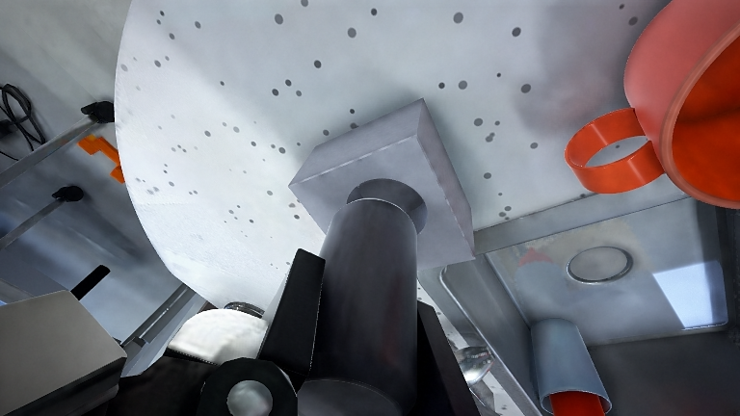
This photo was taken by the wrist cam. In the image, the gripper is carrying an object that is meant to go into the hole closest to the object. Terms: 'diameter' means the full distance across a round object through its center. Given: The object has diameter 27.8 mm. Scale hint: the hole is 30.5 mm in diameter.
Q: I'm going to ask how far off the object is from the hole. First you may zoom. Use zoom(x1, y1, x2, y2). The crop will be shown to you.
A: zoom(180, 16, 580, 416)
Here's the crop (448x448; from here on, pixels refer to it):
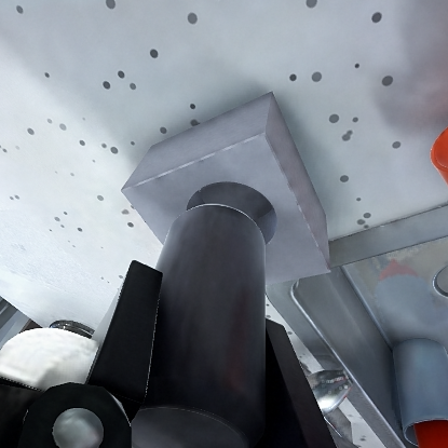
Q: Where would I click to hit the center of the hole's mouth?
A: (230, 220)
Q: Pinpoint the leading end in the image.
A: (217, 237)
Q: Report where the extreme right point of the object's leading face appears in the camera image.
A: (258, 246)
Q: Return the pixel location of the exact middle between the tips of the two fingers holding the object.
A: (194, 318)
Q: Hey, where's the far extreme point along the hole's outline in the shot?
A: (222, 251)
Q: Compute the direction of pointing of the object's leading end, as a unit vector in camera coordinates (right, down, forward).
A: [0.12, -0.57, 0.81]
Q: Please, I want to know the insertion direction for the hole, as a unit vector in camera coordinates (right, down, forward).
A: [0.19, -0.61, 0.77]
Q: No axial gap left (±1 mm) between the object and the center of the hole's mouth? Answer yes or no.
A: no
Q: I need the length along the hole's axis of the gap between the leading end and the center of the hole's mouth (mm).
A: 14.5 mm
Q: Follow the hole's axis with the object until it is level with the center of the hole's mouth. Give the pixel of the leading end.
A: (225, 207)
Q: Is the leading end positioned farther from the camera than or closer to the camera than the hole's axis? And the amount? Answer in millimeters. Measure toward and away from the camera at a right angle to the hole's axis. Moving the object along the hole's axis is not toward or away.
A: closer, 4.8 mm
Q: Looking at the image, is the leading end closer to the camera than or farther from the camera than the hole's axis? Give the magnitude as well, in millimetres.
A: closer, 4.8 mm
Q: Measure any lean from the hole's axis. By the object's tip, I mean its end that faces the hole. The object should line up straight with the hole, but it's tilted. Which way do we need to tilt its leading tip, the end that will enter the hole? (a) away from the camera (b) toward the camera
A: b
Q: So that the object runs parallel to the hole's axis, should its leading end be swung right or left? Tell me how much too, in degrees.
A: right, 3.3°
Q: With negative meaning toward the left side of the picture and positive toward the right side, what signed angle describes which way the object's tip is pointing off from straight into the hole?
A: -3.3°
